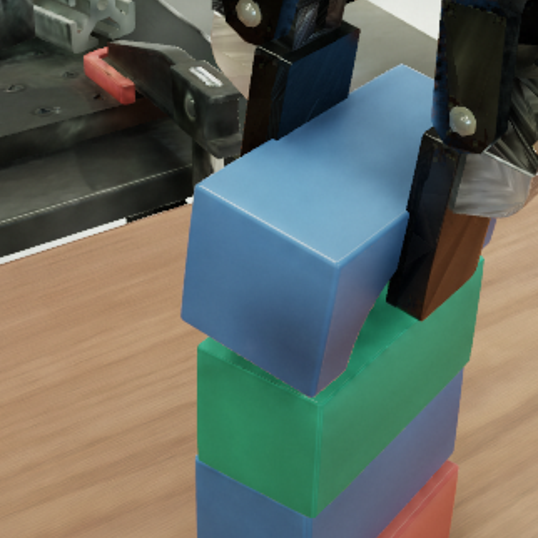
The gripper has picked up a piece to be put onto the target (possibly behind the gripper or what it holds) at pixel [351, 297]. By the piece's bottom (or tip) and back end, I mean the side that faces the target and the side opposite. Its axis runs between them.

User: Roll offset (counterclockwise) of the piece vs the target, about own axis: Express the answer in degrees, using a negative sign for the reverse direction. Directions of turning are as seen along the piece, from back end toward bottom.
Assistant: -1

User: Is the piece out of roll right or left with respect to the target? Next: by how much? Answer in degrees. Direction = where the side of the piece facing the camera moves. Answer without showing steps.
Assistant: left, 1°

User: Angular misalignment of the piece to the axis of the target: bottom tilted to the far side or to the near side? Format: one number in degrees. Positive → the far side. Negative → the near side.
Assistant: +5

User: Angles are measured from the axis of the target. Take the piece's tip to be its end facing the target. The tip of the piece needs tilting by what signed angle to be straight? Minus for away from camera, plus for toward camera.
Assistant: +5°

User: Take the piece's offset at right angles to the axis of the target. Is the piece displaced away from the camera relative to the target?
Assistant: No

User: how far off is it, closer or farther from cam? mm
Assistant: closer, 6.7 mm

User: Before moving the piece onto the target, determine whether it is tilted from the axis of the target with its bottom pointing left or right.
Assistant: left

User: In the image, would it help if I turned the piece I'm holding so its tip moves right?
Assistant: Yes
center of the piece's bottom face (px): [347, 279]
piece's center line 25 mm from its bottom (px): [368, 171]
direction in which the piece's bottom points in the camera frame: [-0.23, 0.78, 0.58]
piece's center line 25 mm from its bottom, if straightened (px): [354, 163]
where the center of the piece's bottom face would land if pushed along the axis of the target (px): [344, 317]
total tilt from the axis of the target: 7°
